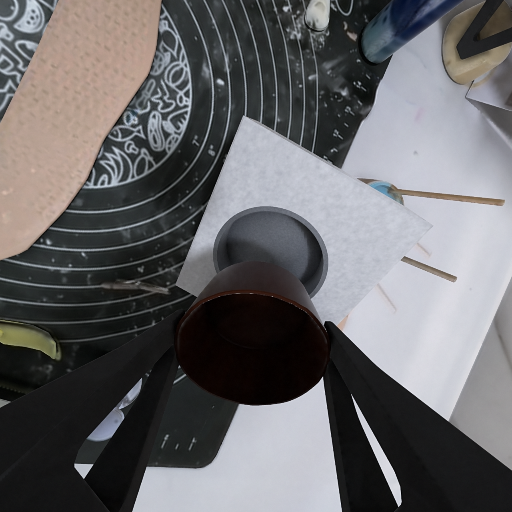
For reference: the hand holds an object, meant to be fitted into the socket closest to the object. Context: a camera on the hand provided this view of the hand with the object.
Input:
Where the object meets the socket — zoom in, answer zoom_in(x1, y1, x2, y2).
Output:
zoom_in(150, 180, 370, 400)
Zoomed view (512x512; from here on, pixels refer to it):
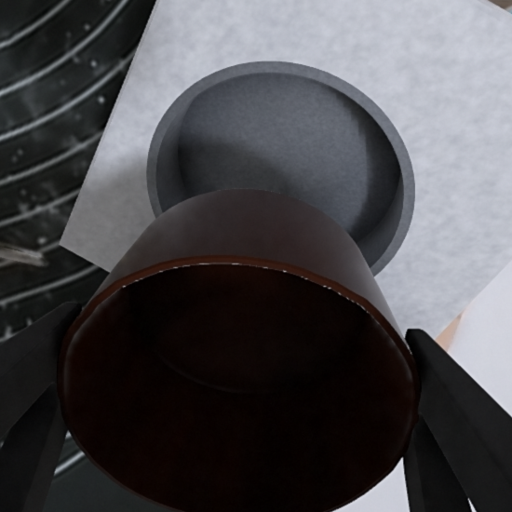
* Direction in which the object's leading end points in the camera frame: [0.07, -0.43, 0.90]
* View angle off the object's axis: 38°
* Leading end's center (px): (247, 295)
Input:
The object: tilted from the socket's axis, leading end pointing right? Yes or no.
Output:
No
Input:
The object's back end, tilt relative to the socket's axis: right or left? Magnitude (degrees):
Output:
8° right
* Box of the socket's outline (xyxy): [156, 72, 403, 296]
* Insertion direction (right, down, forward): [0.21, -0.42, 0.88]
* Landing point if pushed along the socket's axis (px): (263, 248)
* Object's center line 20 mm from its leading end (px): (240, 359)
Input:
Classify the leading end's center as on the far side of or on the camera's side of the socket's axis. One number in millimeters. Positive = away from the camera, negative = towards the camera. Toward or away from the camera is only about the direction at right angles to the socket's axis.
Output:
15.8
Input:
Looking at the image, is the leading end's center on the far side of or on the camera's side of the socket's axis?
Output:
Far side
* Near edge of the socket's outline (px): (314, 79)
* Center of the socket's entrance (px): (274, 195)
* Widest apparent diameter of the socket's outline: 251 px
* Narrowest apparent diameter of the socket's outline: 220 px
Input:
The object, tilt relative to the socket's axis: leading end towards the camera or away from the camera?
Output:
Away
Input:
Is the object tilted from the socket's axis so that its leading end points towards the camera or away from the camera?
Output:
Away
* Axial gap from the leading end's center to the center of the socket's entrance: 20.2 mm
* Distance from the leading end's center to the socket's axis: 15.9 mm
